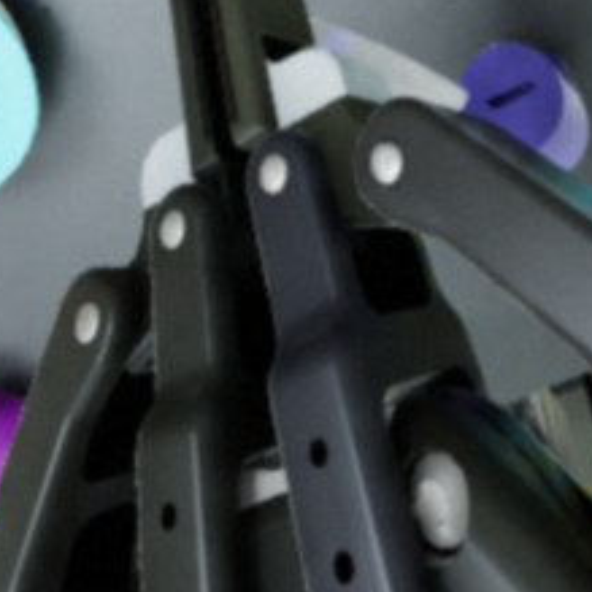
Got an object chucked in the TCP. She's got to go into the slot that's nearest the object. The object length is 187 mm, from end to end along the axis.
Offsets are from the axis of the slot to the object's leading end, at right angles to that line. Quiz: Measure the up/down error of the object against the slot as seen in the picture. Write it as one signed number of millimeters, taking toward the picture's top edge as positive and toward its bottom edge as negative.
-7 mm
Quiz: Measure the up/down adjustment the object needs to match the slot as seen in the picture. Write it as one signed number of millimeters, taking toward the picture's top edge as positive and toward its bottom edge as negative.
+7 mm
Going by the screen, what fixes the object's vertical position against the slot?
Bring it higher
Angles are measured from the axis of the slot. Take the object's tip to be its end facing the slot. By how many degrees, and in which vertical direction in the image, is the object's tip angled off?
5.0° down
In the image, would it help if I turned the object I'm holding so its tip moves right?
No
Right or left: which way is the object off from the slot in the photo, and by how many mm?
Left, 11 mm
